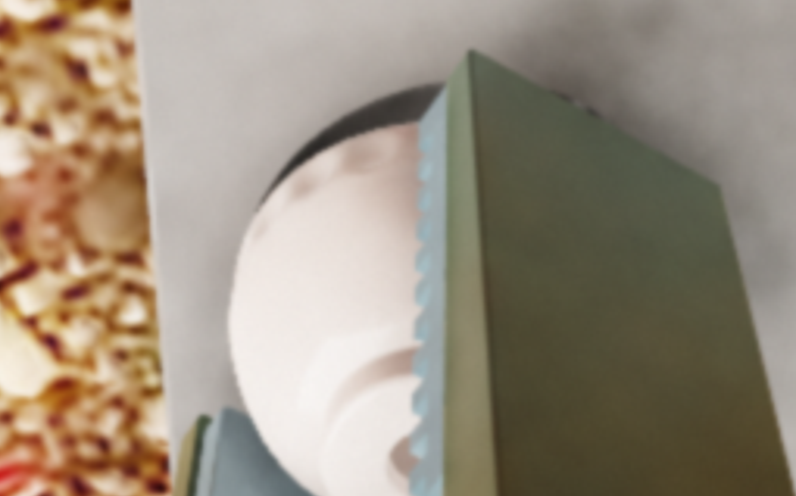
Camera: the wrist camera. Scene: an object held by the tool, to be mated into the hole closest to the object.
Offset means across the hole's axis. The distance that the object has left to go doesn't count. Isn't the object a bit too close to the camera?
Yes
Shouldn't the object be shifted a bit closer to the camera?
No
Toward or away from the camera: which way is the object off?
Toward the camera
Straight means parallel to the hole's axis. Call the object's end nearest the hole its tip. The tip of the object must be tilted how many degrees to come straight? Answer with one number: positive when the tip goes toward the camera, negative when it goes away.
+2.8°
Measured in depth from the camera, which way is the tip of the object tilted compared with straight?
Away from the camera
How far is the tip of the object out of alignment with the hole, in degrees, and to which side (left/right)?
8.9 degrees, right
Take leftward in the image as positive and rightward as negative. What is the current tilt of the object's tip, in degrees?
-8.9°
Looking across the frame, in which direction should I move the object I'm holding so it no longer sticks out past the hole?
To the right.
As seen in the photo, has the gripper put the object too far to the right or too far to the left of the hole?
It has put it too far to the left.
